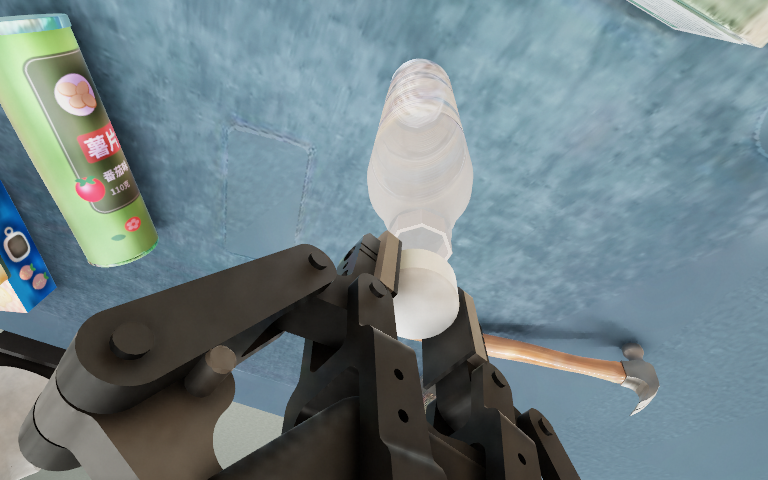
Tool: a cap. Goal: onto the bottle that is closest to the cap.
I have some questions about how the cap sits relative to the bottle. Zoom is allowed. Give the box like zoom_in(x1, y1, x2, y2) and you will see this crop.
zoom_in(340, 180, 510, 350)
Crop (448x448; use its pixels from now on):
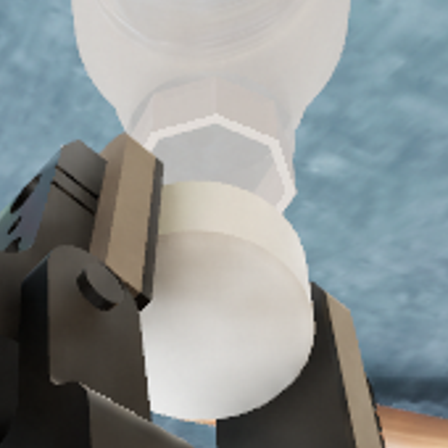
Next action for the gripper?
Tilt the cap's back end 7° away from the camera, pivoting on its leading end. Move the cap 1.6 mm right and 7.8 mm towards the camera. Then guide it straight on.
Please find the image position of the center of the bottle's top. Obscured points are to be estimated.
(209, 187)
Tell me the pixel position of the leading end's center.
(198, 274)
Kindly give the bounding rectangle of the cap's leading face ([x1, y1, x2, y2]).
[91, 181, 305, 360]
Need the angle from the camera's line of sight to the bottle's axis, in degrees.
36°
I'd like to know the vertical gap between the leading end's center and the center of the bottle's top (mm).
10.4 mm
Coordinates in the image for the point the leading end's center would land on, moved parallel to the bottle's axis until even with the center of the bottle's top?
(198, 229)
